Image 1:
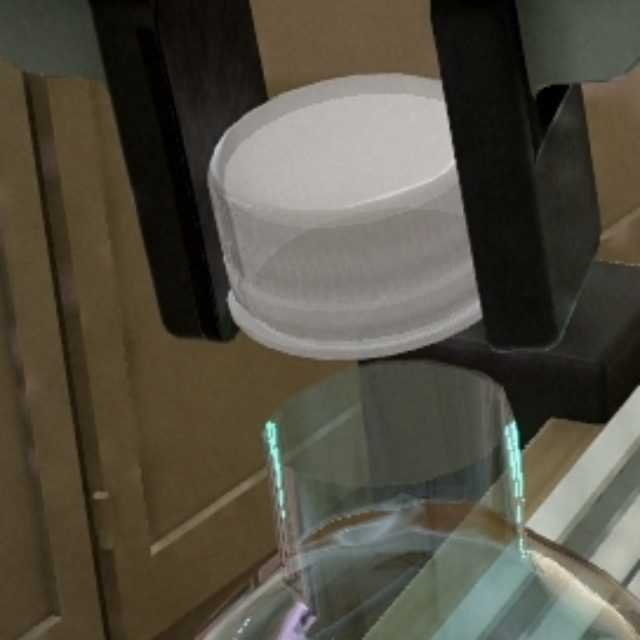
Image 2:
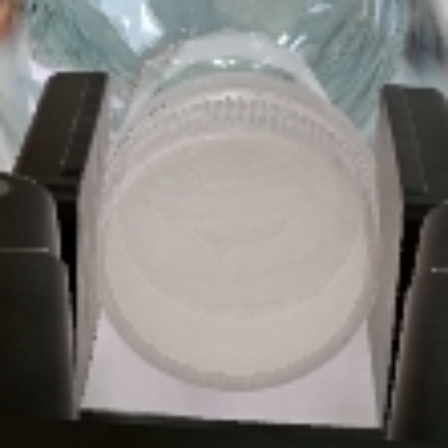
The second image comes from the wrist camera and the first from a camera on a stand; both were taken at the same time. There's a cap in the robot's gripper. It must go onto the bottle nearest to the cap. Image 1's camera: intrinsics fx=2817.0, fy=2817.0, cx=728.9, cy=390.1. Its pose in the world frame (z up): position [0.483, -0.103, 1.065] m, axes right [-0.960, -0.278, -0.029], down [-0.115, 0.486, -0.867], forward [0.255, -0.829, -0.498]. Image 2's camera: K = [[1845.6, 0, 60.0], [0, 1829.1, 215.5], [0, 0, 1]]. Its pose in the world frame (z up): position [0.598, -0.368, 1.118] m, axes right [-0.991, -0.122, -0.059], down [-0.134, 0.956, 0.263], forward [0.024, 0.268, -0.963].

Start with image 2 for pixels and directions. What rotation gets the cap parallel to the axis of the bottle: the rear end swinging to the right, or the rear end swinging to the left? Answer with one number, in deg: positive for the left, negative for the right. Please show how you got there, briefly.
Leading end at [238, 208]
10 mm back along its center line: [235, 246]
If it were straight, that would be at [241, 236]
The difference has a component of 5.9 px to the left
At about 10.75 px/mm, that's 5.9 / 10.75 = 0.5 mm
Its rear end leans asin(0.5 / 10) = 3° that way, so its leading end points to the right
Final answer: -3

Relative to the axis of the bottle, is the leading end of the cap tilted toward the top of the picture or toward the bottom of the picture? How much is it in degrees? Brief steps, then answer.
Leading end at [238, 208]
10 mm back along its center line: [235, 246]
If it were straight, that would be at [241, 236]
The difference has a component of 10.8 px toward the bottom of the picture
At about 10.2 px/mm, that's 10.8 / 10.2 = 1.1 mm
Its rear end leans asin(1.1 / 10) = 6° that way, so its leading end points toward the top of the picture
Final answer: Up, 6 deg

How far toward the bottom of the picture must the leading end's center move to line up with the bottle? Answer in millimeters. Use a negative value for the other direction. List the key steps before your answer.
Leading end at [238, 208], bottle at [231, 169]
Gap along the axis ≈ 16.2 mm
Pushed straight on, it lands at [232, 170]
Its miss has a component of 0.6 px toward the bottom of the picture
Scale that way ≈ 9.0 px/mm
Offset = 0.6 / 9.0 = 0.1 mm
Final answer: -0.1

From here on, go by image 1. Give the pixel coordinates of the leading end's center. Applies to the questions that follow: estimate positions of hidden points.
[376, 274]

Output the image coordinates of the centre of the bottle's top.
[389, 421]

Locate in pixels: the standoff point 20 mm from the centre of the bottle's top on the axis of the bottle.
[370, 239]

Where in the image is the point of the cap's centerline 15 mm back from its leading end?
[348, 139]

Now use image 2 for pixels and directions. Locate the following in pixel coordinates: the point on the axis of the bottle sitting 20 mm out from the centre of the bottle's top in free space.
[237, 218]

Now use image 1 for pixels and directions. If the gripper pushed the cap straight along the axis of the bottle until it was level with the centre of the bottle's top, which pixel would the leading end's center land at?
[391, 421]
